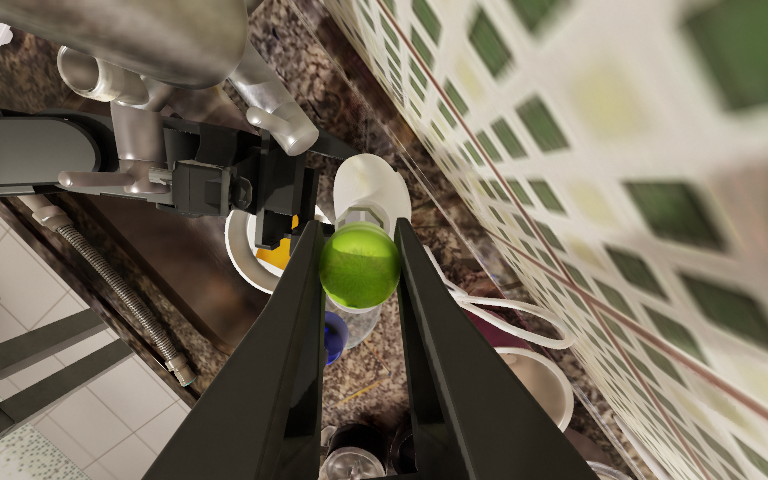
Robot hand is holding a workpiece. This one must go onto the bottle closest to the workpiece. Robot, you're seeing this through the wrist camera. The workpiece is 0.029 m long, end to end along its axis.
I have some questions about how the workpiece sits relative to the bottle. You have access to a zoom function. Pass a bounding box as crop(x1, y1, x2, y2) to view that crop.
crop(280, 190, 440, 350)
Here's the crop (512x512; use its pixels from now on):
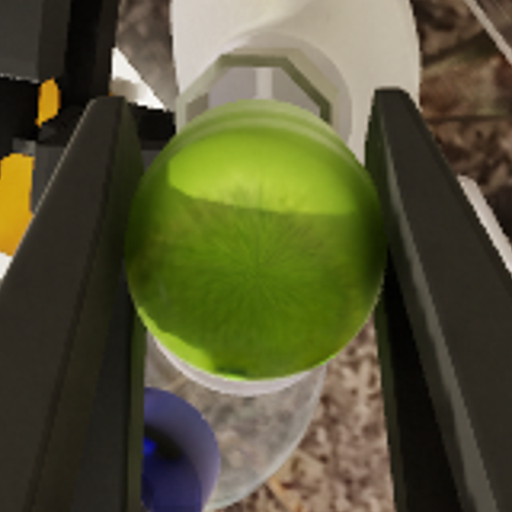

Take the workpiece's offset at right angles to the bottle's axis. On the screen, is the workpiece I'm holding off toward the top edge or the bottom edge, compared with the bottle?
bottom

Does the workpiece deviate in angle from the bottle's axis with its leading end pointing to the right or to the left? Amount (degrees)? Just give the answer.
left, 10°

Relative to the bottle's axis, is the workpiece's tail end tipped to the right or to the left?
right

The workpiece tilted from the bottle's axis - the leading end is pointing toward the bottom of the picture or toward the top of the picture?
down

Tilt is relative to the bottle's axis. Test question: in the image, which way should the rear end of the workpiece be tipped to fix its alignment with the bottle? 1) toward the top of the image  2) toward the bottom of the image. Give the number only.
2

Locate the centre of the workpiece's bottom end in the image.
(257, 206)

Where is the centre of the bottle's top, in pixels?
(252, 134)

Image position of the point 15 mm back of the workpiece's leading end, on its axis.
(257, 236)

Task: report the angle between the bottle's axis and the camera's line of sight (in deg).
16°

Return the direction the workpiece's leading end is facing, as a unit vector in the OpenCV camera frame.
[-0.09, -0.15, 0.98]

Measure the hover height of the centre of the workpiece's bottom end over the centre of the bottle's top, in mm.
5 mm

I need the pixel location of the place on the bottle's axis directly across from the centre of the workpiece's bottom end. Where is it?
(245, 141)

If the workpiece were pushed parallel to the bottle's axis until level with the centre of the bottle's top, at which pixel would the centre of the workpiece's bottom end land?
(264, 195)
